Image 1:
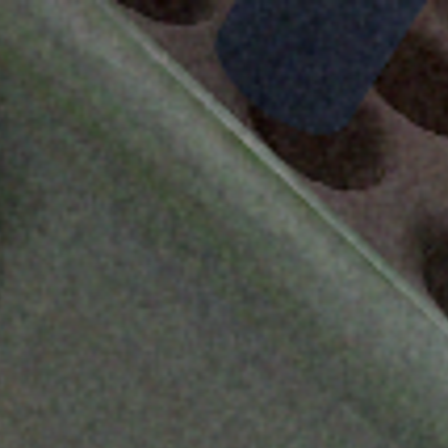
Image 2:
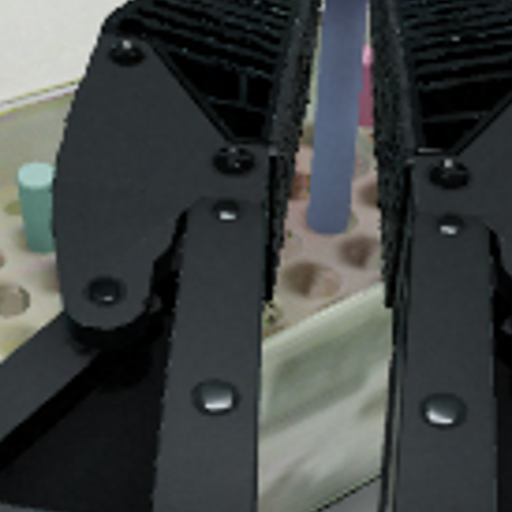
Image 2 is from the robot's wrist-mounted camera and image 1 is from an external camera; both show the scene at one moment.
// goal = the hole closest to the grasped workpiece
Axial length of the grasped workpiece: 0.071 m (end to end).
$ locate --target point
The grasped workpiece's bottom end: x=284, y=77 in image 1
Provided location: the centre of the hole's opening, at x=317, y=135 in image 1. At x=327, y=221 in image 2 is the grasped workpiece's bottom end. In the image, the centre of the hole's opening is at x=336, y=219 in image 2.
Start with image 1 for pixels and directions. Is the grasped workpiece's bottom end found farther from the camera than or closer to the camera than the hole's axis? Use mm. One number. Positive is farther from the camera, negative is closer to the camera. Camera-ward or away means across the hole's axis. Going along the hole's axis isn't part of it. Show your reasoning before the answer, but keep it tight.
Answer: Image 1: lower end at x=284, y=77, hole at x=317, y=135
Image 2: lower end at x=327, y=221, hole at x=336, y=219
Let g be the gap along the axis, d the offset away from image 1's camera, and s the offset to the right in image 1
s ≈ -3.2 mm
In image 1 it looks 1.7 mm out along the axis: 0.84 g + 0.55 d + 0.01 s = 1.7
In image 2 it looks -1.8 mm across the axis (right is positive): -0.86 d + 0.51 s = -1.8
Solving: g = 1.9 mm, d = 0.2 mm
So: 0.2

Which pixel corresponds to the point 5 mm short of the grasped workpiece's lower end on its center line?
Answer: x=323, y=14

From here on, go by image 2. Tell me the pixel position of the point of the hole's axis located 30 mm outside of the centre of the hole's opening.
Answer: x=345, y=112

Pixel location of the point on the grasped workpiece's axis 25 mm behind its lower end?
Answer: x=335, y=129

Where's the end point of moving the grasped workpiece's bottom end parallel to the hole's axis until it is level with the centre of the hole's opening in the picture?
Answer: x=327, y=227

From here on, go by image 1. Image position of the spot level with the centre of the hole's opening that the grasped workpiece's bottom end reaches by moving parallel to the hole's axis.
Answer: x=270, y=102
